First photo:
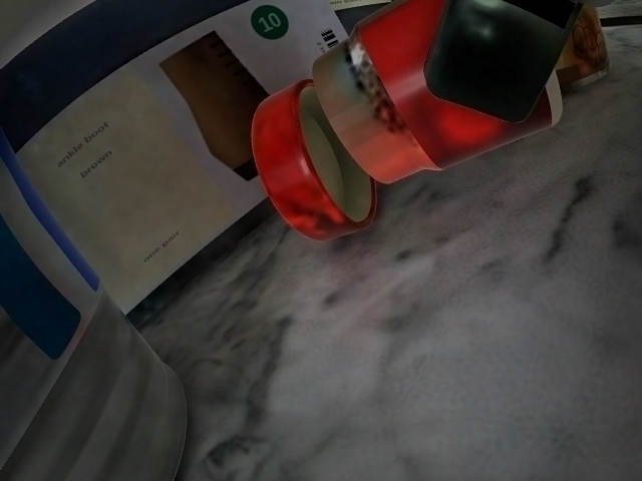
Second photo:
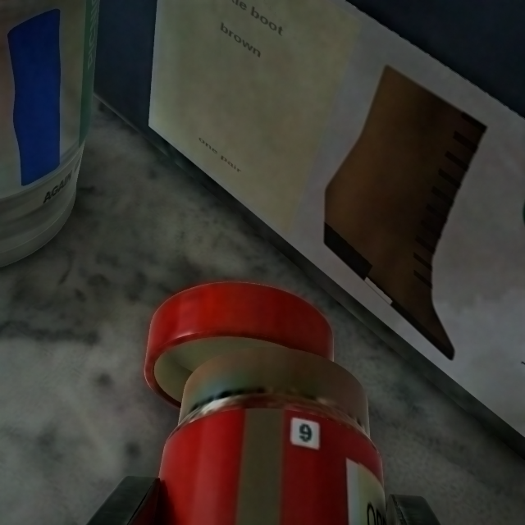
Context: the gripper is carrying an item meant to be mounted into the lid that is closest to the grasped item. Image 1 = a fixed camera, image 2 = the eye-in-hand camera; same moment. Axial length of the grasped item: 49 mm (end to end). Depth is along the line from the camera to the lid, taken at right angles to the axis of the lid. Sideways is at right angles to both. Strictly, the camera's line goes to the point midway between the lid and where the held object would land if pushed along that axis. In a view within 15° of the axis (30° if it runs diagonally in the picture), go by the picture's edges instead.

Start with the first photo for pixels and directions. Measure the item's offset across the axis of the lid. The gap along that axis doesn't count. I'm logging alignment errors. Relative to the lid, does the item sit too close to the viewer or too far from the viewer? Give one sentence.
It sits too far from the viewer.
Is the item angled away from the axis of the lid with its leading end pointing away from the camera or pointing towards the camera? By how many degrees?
Away, 4°
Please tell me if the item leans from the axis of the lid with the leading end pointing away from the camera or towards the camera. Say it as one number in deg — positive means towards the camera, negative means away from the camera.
-4
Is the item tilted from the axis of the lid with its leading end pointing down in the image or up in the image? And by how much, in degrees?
Down, 6°
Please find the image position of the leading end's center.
(360, 117)
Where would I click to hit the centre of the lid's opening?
(342, 150)
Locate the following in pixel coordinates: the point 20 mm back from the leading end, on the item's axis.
(423, 84)
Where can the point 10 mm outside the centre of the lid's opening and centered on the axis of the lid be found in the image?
(376, 138)
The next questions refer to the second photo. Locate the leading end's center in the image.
(274, 404)
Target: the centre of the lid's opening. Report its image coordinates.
(238, 383)
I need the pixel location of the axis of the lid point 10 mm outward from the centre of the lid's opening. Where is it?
(235, 424)
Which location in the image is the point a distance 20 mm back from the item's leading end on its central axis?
(270, 491)
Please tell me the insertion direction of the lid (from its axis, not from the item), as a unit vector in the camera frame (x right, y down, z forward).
[0.05, -0.78, 0.63]
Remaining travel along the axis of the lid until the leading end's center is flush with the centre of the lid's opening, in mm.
6.4 mm
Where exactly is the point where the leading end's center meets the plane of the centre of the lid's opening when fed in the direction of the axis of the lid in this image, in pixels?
(275, 378)
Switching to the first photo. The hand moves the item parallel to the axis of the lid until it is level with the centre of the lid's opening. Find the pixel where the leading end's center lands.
(340, 125)
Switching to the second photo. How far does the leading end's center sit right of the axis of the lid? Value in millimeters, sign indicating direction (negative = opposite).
8.5
